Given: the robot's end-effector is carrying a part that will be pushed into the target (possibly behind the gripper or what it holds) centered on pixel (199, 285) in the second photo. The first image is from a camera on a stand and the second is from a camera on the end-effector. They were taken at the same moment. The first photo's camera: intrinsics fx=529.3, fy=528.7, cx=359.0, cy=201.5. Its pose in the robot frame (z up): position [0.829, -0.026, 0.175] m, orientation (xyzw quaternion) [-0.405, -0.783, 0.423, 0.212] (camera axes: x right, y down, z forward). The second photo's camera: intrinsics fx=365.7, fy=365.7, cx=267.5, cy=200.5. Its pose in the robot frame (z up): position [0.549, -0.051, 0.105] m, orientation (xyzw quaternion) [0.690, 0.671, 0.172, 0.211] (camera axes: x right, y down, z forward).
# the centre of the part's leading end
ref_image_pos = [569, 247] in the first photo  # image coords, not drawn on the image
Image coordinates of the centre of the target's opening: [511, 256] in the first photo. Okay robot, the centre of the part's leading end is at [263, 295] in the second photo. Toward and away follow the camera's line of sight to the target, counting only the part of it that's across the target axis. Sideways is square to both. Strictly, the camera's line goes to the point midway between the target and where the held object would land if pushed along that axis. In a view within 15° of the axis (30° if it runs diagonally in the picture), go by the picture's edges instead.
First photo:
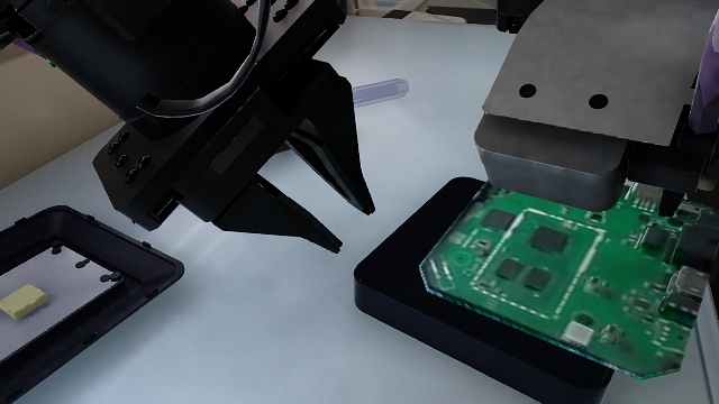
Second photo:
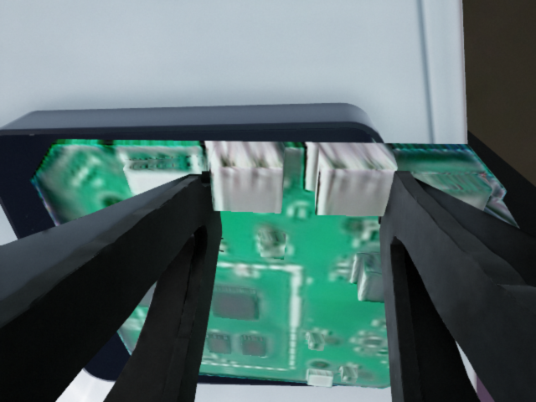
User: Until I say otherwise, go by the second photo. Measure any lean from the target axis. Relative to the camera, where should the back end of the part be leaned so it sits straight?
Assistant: Toward the camera

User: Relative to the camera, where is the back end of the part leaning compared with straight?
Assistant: Away from the camera

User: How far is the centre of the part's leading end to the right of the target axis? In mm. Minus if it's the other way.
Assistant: 20

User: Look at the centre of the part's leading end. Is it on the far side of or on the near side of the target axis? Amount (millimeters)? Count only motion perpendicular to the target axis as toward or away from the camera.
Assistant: 12 mm to the near side

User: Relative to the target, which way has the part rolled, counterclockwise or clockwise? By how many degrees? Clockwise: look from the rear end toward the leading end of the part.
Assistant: 0°

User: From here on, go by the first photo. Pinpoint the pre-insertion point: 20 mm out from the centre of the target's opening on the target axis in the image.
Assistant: [517, 221]

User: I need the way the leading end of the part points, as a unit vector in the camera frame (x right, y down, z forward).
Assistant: [0.14, 0.77, 0.62]

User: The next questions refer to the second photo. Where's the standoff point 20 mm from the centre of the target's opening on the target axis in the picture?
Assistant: [185, 336]

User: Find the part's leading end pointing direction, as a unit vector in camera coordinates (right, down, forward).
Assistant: [0.09, -0.64, 0.76]

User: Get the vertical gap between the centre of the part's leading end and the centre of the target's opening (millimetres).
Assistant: 11

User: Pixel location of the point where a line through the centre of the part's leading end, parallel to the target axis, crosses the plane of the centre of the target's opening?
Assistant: [265, 269]

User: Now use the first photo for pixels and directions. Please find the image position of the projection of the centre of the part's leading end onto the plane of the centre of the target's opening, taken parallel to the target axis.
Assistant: [563, 266]
